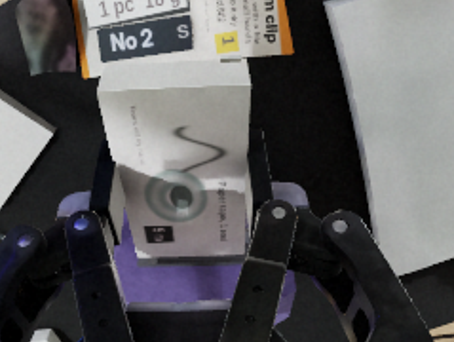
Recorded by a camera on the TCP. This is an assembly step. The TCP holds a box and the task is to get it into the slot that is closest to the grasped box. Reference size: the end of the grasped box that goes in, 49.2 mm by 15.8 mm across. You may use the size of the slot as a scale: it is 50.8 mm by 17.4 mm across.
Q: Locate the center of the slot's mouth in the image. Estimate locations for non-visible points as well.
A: (201, 247)

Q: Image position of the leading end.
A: (190, 243)

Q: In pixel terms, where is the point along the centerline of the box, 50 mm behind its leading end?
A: (183, 167)

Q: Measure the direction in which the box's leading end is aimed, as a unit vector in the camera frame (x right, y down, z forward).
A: [0.10, 0.68, 0.73]

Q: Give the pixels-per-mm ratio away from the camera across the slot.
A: 1.7

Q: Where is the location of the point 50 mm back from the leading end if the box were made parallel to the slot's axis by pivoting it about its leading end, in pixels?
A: (182, 168)

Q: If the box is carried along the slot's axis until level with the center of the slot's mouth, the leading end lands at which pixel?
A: (191, 251)

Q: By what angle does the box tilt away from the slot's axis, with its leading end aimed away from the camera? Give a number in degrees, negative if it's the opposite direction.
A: -1
